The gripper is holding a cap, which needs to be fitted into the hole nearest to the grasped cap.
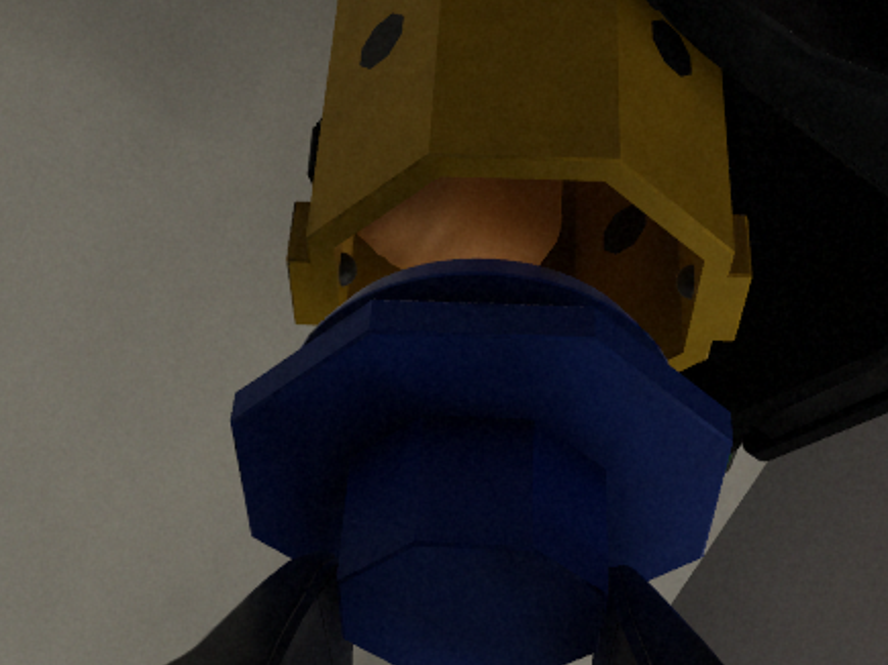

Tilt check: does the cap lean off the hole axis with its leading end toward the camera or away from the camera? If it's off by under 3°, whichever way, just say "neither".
away
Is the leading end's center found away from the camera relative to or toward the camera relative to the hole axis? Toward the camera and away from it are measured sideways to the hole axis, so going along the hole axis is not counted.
toward
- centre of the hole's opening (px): (513, 301)
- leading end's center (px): (481, 375)
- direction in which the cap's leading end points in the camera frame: [0.08, -0.79, 0.60]
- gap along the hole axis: 15.9 mm
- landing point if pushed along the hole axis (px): (487, 257)
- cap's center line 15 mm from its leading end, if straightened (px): (476, 500)
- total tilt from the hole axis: 4°
